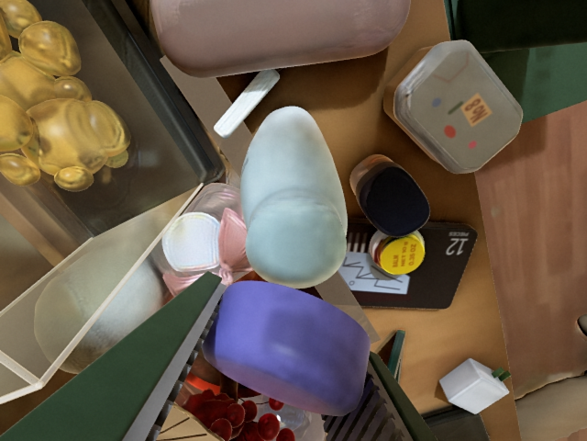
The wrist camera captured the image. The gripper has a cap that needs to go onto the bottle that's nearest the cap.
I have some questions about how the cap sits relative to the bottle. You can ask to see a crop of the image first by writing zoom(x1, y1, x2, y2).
zoom(110, 150, 400, 440)
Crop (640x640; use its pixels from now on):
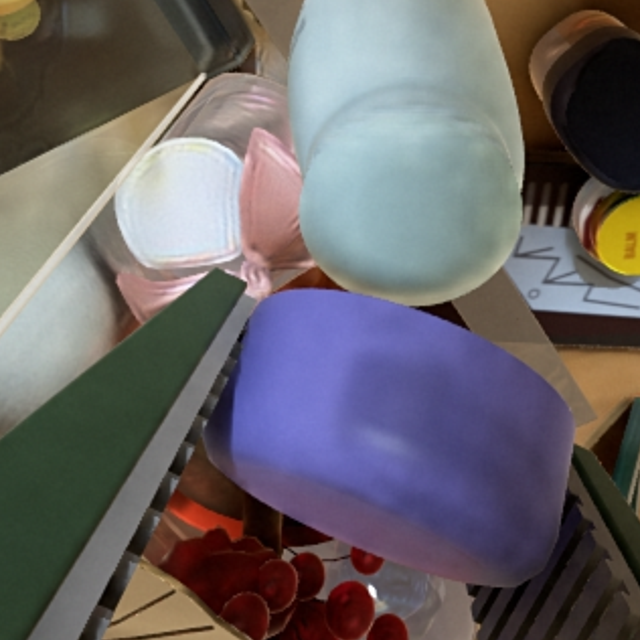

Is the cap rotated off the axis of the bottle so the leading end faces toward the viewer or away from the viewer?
Toward

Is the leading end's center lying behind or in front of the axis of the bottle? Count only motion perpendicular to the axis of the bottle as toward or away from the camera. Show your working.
Leading end at (406, 380), bottle at (410, 218)
Gap along the axis ≈ 32.6 mm
Pushed straight on, it lands at (404, 235)
Its miss has a component of 16.8 px away from the viewer
Scale that way ≈ 4.95 px/mm
Offset = 16.8 / 4.95 = 3.4 mm
Final answer: Behind

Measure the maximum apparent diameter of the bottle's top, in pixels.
223

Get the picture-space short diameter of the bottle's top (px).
189

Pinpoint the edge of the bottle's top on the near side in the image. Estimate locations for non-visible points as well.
(409, 114)

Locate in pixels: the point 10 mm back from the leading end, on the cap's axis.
(378, 460)

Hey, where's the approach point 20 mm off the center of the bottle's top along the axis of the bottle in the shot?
(412, 294)

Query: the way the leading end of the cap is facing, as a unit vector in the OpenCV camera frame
[0.33, -0.73, 0.60]

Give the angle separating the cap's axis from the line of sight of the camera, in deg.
71

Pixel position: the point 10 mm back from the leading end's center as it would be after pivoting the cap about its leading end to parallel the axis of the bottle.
(406, 447)

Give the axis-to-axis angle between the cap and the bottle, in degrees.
30
